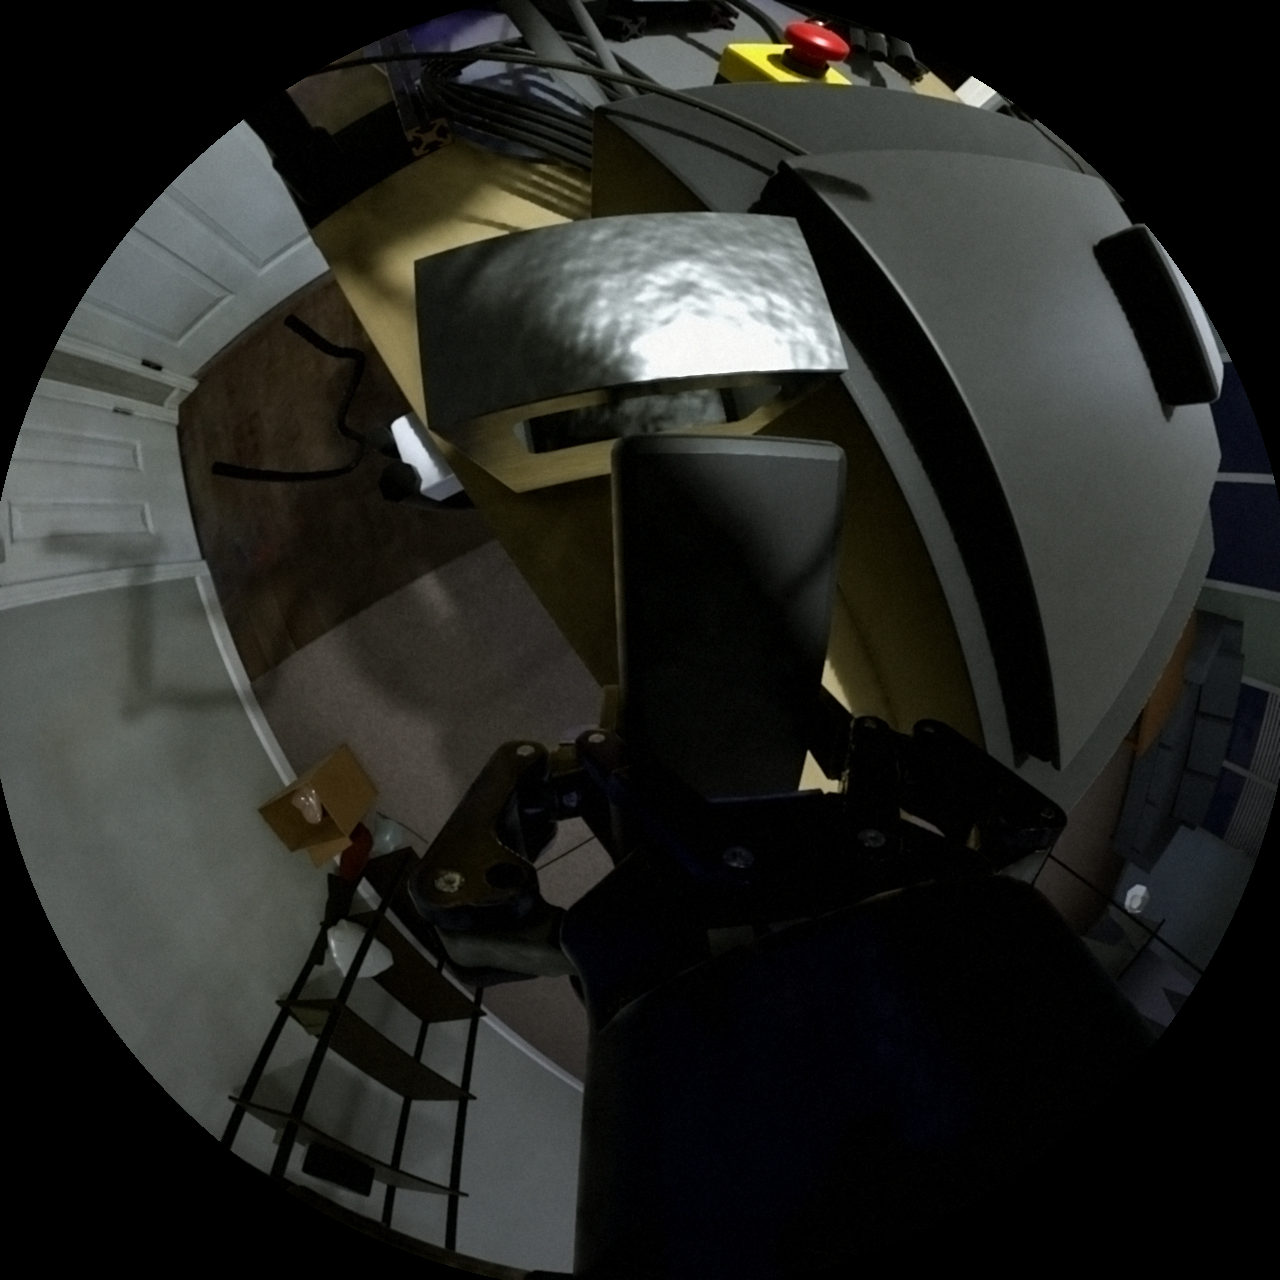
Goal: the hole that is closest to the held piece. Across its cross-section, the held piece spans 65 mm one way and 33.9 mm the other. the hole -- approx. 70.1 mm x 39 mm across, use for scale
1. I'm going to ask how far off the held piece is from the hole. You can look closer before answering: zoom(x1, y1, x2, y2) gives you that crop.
zoom(400, 290, 1070, 960)
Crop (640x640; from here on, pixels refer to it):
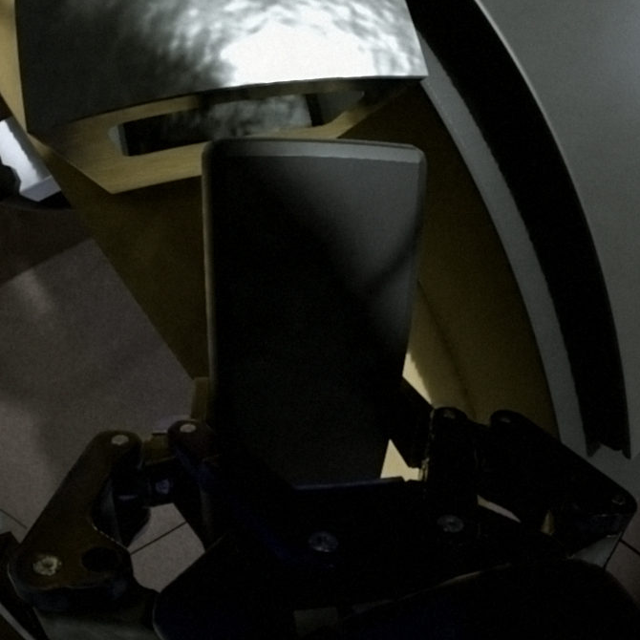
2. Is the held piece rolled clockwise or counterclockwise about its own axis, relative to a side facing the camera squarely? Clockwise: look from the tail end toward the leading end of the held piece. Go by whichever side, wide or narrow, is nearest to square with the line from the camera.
Clockwise
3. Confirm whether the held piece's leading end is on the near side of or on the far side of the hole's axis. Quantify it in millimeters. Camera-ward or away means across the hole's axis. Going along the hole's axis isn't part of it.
5.9 mm to the far side
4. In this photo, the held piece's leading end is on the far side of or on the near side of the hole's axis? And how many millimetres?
5.9 mm to the far side
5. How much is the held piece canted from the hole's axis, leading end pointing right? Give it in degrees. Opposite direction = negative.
11
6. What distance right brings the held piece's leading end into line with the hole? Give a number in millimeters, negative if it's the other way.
-21.0
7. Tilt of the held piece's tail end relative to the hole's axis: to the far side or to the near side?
Far side
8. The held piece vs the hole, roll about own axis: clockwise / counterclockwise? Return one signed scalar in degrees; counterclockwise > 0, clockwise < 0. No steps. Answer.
1
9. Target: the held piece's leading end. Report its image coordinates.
(311, 139)
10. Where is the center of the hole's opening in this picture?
(235, 122)
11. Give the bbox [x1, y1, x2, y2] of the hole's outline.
[103, 89, 371, 158]
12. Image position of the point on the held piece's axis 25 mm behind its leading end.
(310, 219)
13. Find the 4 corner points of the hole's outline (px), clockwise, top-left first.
(103, 127), (371, 89), (326, 126), (125, 158)
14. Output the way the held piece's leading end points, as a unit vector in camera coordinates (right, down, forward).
[-0.02, -0.91, -0.41]
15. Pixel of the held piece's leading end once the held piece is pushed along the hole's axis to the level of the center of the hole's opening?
(305, 113)
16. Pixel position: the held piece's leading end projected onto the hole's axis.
(240, 148)
